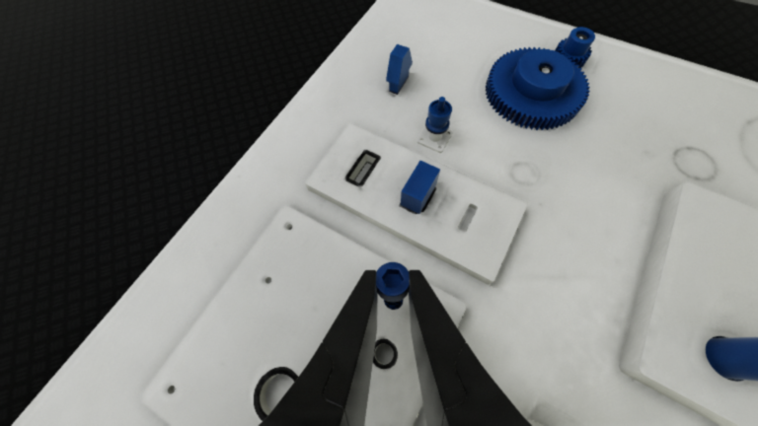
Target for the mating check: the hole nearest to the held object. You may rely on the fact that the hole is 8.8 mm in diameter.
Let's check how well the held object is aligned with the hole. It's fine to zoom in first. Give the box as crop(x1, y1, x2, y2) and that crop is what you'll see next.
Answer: crop(280, 210, 480, 410)
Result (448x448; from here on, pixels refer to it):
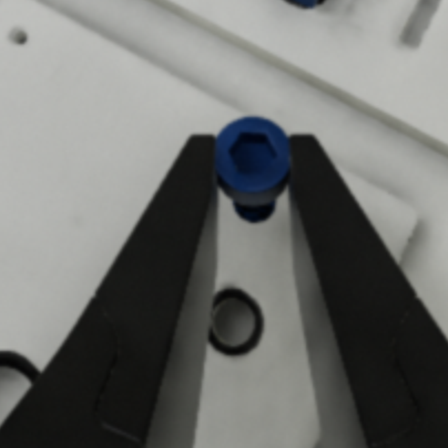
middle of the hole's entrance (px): x=233, y=321
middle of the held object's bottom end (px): x=254, y=202
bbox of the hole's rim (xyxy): [211, 298, 254, 345]
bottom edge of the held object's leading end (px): x=254, y=224
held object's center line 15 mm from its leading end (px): x=253, y=178
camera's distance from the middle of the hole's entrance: 15.8 cm
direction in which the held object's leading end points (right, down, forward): [0.05, 0.52, 0.85]
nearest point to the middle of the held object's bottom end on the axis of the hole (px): x=229, y=323

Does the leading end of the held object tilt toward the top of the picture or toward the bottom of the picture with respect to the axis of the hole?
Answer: down

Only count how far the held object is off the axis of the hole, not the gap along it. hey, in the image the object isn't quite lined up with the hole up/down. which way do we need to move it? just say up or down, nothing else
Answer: down
